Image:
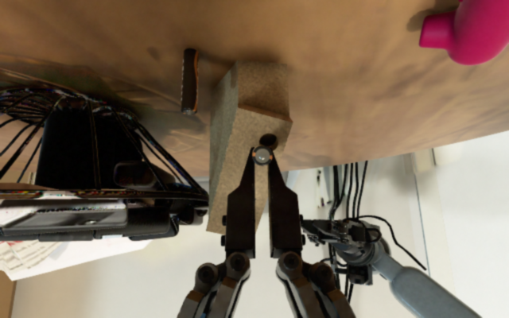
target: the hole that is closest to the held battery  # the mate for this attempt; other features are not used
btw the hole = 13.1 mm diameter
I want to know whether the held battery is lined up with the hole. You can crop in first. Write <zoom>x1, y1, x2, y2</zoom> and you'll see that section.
<zoom>200, 100, 300, 200</zoom>
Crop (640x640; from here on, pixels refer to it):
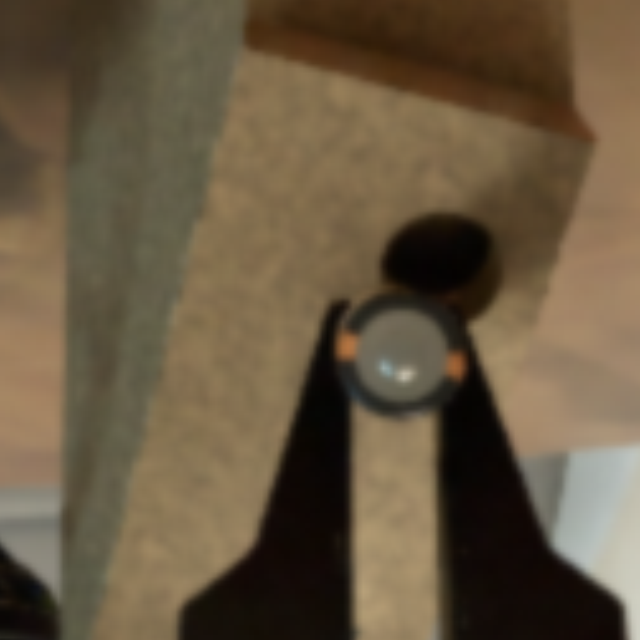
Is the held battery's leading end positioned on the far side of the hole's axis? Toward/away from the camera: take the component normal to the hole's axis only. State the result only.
Yes
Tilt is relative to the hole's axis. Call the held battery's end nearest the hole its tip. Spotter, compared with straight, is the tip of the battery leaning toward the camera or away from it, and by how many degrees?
Away from the camera, 17°
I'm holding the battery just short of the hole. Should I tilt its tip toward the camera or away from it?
Toward the camera.
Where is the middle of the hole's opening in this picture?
(441, 272)
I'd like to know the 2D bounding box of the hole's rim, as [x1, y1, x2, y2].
[379, 212, 502, 330]
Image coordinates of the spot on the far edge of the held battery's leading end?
(394, 382)
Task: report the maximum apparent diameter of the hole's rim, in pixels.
125 px
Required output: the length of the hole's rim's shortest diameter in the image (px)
117 px
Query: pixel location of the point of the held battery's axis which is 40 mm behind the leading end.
(400, 353)
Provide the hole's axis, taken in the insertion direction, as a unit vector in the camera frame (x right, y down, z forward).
[-0.03, -0.36, 0.93]
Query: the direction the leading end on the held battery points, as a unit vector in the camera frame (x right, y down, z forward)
[-0.01, -0.06, 1.00]
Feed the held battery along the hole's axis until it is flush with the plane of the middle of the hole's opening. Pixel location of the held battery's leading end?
(383, 325)
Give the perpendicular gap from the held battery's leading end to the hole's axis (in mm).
8.5 mm
